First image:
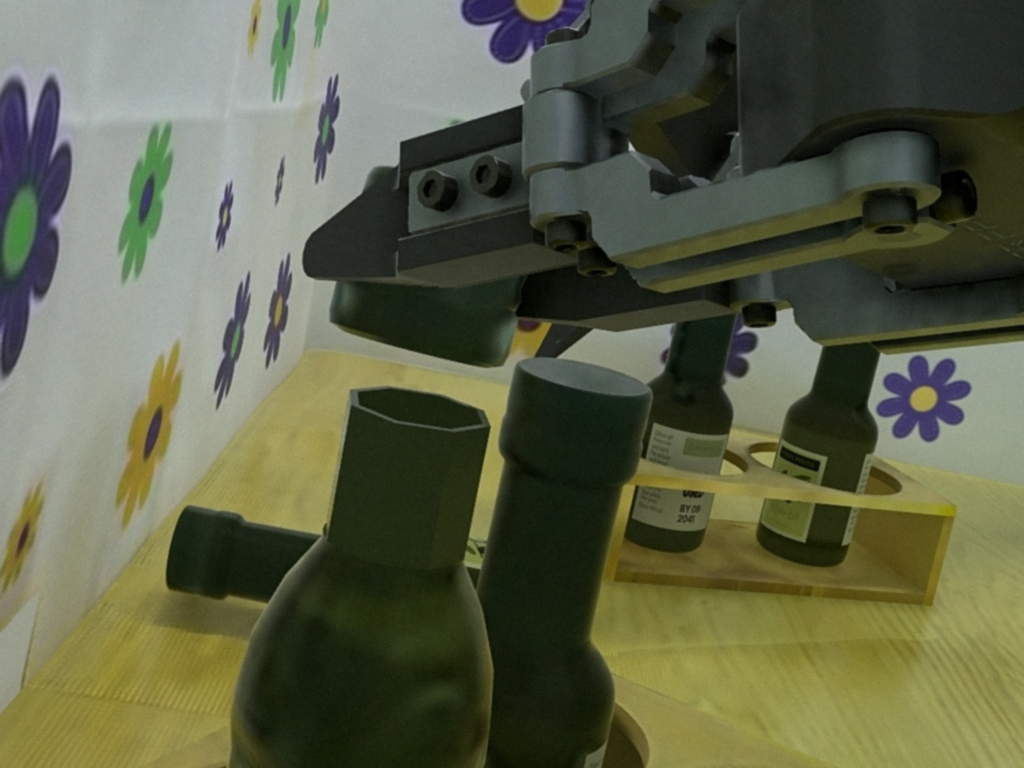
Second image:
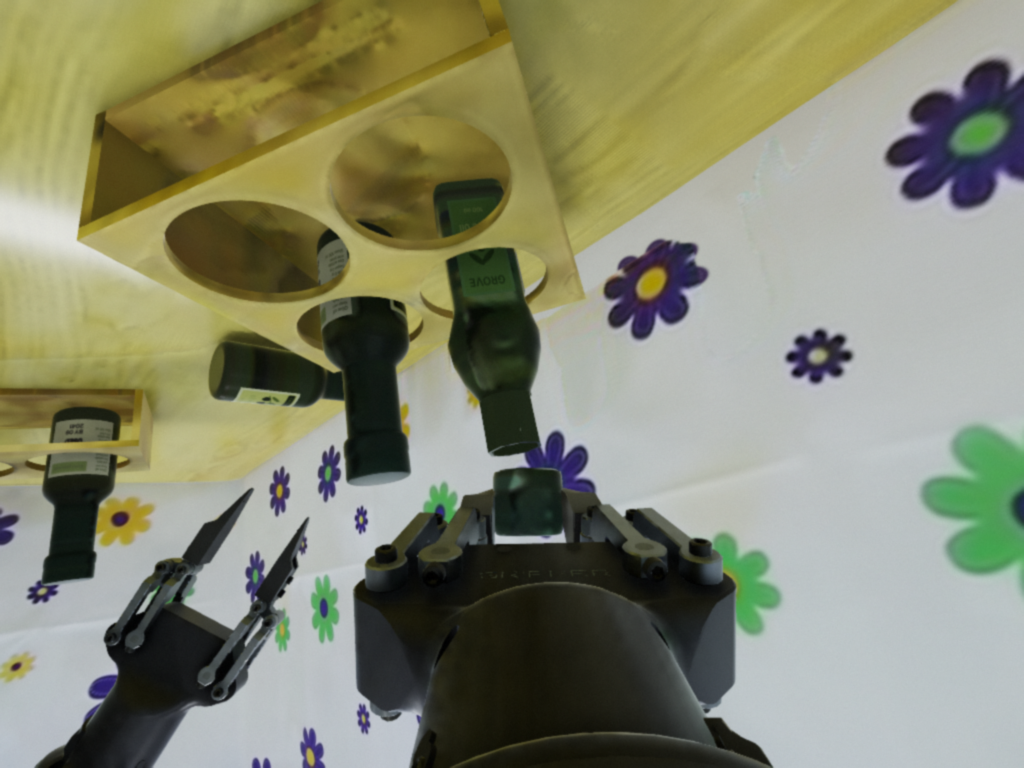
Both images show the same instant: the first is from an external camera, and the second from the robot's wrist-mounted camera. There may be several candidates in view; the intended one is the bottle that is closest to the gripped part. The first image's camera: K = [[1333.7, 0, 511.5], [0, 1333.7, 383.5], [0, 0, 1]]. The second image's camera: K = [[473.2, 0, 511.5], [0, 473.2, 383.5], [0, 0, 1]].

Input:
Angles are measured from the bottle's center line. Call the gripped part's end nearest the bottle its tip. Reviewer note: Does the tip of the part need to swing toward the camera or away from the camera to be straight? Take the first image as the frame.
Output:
The tip needs to swing 10° away from the camera.
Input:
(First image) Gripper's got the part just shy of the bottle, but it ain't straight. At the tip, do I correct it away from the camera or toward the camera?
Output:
Away
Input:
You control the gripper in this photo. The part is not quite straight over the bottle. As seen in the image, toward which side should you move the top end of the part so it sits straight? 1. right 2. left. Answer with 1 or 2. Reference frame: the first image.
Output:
2
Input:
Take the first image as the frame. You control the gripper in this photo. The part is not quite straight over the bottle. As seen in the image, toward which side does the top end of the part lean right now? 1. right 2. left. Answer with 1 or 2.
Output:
1
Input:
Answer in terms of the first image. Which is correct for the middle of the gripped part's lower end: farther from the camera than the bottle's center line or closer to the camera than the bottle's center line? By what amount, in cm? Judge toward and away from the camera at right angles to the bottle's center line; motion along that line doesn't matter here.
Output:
Closer, 0.25 cm
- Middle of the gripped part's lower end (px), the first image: [415, 349]
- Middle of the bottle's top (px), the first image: [419, 407]
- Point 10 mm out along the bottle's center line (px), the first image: [429, 353]
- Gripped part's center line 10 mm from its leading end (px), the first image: [429, 292]
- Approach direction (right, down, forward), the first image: [-0.20, 0.96, 0.22]
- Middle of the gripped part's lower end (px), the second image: [527, 470]
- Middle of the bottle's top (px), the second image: [515, 449]
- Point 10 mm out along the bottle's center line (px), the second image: [519, 470]
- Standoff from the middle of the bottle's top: 1.08 cm
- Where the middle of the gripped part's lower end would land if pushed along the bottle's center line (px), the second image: [522, 447]
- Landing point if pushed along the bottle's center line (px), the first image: [404, 408]
